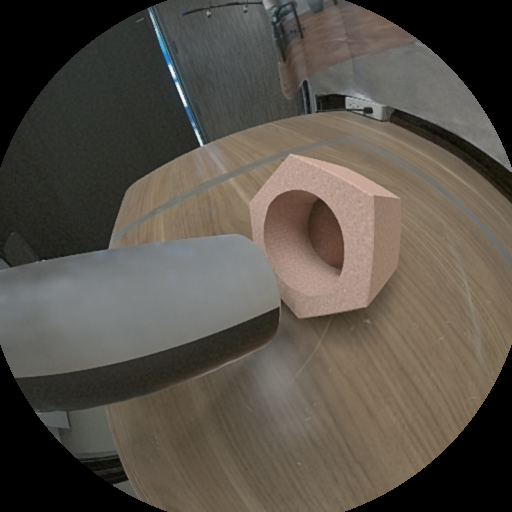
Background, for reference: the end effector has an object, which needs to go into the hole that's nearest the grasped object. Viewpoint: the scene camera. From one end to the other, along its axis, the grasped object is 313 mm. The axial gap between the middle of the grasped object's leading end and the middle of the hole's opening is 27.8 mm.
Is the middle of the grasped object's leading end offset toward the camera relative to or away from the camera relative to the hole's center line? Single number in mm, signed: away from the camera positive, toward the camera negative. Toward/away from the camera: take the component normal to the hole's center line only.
10.7

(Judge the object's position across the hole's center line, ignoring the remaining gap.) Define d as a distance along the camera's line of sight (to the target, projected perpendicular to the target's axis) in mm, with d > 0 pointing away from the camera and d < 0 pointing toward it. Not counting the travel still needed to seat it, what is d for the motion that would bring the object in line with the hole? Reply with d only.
-10.7
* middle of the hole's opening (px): (297, 243)
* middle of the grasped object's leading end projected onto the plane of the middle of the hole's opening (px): (290, 272)
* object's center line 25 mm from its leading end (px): (182, 308)

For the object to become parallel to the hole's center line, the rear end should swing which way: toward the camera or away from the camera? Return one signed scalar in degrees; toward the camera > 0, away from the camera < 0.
-5.4

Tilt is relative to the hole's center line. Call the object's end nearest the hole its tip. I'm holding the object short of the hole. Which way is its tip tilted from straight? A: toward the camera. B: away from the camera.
B

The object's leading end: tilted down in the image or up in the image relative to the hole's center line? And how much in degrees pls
4.1 deg down

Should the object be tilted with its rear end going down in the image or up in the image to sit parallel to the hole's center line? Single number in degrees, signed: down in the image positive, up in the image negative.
4.1

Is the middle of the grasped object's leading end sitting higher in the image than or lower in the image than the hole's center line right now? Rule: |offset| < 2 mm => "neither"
lower

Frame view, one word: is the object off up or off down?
down
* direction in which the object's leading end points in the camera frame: [0.77, -0.14, 0.62]
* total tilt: 6.8 deg
